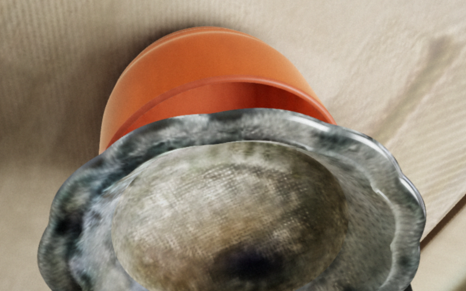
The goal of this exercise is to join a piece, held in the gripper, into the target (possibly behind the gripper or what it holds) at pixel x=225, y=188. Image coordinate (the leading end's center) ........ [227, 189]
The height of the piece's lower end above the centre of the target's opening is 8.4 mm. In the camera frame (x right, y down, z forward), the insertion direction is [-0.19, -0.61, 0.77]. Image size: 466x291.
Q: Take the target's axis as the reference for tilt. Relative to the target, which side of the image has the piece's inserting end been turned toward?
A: Right
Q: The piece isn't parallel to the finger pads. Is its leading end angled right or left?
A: Left
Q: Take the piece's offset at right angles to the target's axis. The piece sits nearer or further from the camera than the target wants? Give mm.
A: Nearer, 7 mm.
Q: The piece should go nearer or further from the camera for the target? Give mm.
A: Further, 7 mm.
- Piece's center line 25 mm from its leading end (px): [233, 257]
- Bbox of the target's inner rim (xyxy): [104, 83, 339, 269]
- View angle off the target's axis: 42°
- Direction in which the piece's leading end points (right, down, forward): [-0.08, -0.63, 0.77]
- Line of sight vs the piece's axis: 41°
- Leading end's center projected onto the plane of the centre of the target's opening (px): [221, 171]
